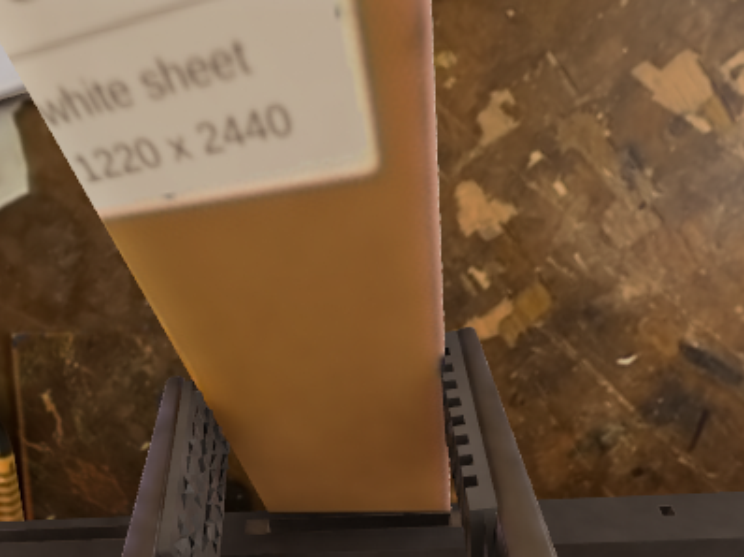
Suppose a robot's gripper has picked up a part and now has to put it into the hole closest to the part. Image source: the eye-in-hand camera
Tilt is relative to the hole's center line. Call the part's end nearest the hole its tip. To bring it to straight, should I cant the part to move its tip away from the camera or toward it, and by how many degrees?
Tip toward the camera, 13°
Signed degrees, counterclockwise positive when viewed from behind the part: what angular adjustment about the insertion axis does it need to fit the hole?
+6
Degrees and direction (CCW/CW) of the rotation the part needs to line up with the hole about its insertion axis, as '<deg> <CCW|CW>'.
6 CCW
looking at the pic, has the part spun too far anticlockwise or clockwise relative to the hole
clockwise
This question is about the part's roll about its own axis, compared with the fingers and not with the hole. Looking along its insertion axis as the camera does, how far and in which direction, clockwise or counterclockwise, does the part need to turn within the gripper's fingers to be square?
It needs to turn 8° counterclockwise in the fingers.
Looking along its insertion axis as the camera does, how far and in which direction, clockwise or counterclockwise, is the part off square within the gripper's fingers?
It's 8° clockwise off square in the fingers.
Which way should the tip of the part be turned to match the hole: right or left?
Left
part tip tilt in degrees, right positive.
7
